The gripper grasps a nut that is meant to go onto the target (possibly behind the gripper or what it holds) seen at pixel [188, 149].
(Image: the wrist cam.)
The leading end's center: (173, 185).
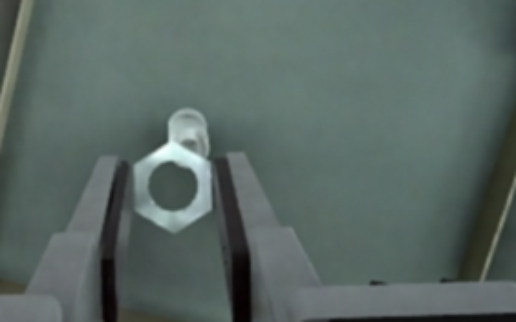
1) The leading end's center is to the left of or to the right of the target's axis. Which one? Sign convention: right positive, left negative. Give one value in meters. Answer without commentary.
-0.0042
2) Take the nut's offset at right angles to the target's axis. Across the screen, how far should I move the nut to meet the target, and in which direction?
4.2 mm to the right
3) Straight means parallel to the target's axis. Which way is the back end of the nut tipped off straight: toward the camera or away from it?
The back end is tipped toward the camera.
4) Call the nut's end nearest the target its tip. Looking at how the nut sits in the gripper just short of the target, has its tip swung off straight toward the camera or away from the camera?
Its tip has swung 19.2° away from the camera.
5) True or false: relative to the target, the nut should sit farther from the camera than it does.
True
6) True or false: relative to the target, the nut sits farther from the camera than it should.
False
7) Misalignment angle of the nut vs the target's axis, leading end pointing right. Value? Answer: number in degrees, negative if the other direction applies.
0.3
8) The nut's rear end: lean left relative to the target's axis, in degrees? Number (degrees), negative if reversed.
0.3
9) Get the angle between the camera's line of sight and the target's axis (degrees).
21.1
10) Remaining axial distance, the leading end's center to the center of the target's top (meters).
0.0280 m
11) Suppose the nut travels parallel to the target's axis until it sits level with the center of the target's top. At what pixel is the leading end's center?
(172, 141)
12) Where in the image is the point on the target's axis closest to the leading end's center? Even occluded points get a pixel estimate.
(192, 194)
